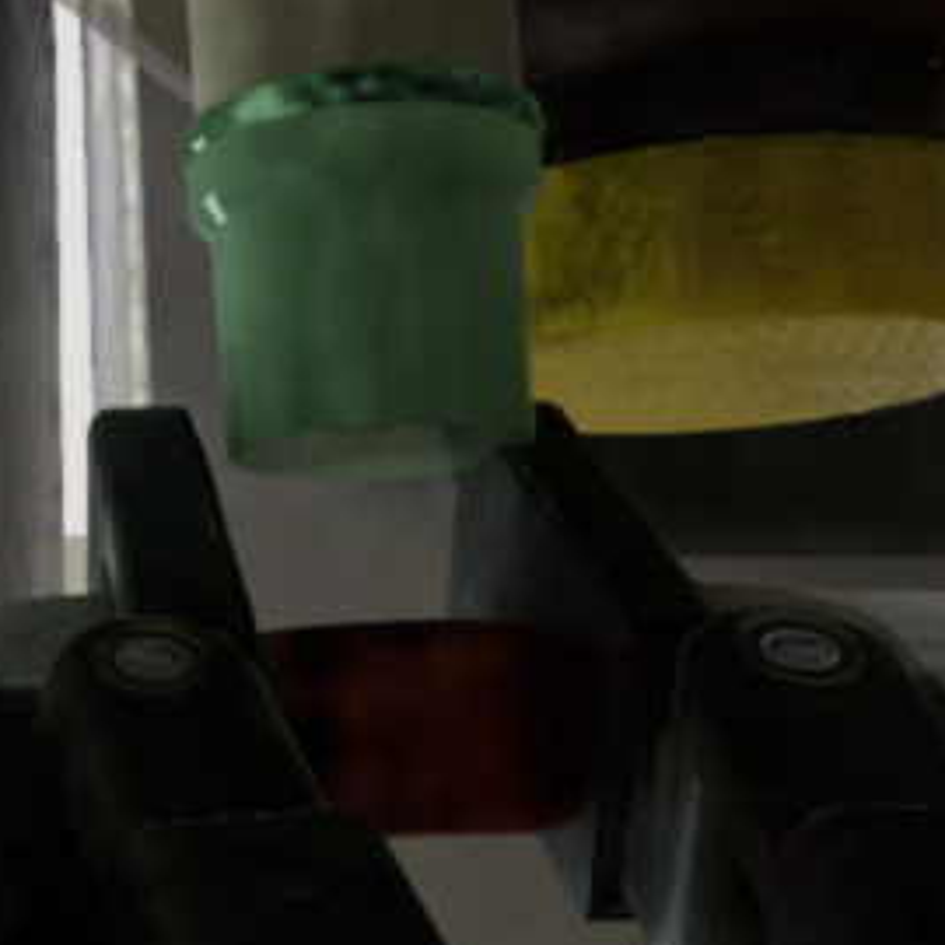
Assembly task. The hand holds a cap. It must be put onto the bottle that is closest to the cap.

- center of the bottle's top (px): (379, 455)
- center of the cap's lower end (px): (360, 639)
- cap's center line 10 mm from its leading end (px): (373, 788)
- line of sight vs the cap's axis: 84.4°
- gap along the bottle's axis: 13.6 mm
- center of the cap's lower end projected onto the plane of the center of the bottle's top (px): (348, 444)
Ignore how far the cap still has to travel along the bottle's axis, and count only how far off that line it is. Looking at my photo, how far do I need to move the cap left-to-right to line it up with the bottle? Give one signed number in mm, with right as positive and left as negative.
+2.1 mm
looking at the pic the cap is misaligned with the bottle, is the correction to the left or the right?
to the right
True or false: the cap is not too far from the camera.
True
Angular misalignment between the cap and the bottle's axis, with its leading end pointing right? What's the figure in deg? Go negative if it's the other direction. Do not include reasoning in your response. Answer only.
-1.2
